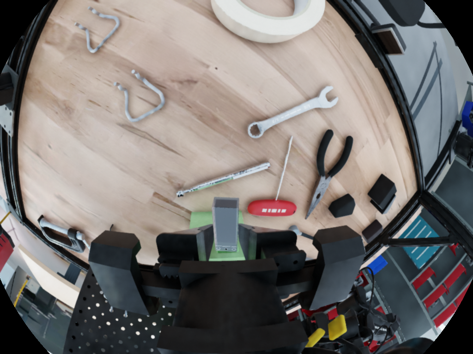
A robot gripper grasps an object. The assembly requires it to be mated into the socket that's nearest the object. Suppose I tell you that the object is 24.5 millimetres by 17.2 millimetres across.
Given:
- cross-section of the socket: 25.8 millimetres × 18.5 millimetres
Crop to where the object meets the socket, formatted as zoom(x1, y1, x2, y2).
zoom(170, 200, 280, 310)
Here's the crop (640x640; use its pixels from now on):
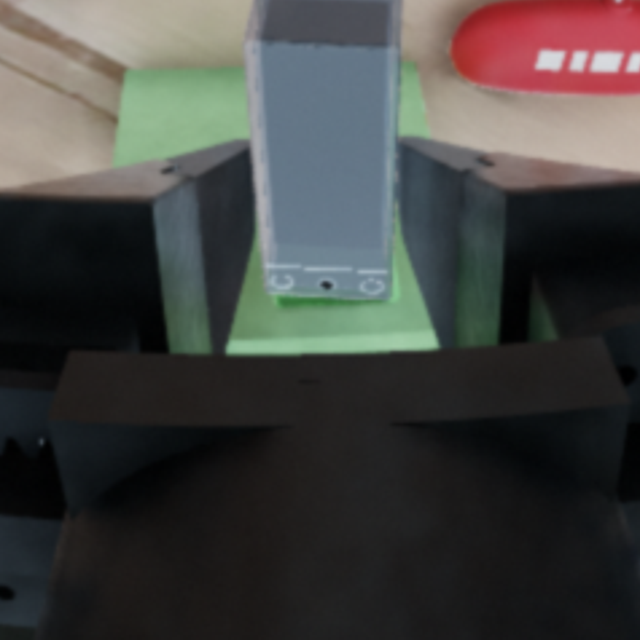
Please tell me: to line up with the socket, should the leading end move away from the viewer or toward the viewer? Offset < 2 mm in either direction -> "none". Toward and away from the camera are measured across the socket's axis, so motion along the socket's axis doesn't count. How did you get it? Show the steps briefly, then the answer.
Leading end at [330, 266], socket at [334, 270]
Gap along the axis ≈ 10.5 mm
Pushed straight in, it lands at [330, 297]
Its miss has a component of 27.6 px toward the viewer
Scale that way ≈ 3.72 px/mm
Offset = 27.6 / 3.72 = 7.4 mm
So: away
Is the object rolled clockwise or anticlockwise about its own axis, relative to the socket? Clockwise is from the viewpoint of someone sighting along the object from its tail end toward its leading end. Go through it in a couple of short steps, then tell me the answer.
Across its leading end, its midline runs from [268, 263] to [392, 269]
Matched to the socket, that would run from [268, 269] to [392, 262]
So it's rolled about 8° clockwise
So: clockwise
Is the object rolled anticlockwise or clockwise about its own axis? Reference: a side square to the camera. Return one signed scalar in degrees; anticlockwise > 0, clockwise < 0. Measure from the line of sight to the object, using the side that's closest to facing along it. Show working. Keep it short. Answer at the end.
Across its leading end, its midline runs from [268, 263] to [392, 269]
Square to the camera, that would run from [268, 267] to [392, 265]
So it's rolled about 5° clockwise
So: -5
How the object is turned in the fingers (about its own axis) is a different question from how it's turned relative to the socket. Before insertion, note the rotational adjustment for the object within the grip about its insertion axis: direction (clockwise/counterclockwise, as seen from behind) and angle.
Counterclockwise, 6°
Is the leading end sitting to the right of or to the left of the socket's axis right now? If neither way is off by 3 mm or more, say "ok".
ok
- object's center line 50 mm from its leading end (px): [326, 78]
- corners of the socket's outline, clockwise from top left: [271, 239], [390, 234], [400, 301], [273, 307]
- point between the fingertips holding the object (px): [325, 151]
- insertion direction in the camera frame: [-0.03, 0.87, 0.49]
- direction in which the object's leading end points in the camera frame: [-0.02, 0.88, 0.48]
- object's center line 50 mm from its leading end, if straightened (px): [330, 79]
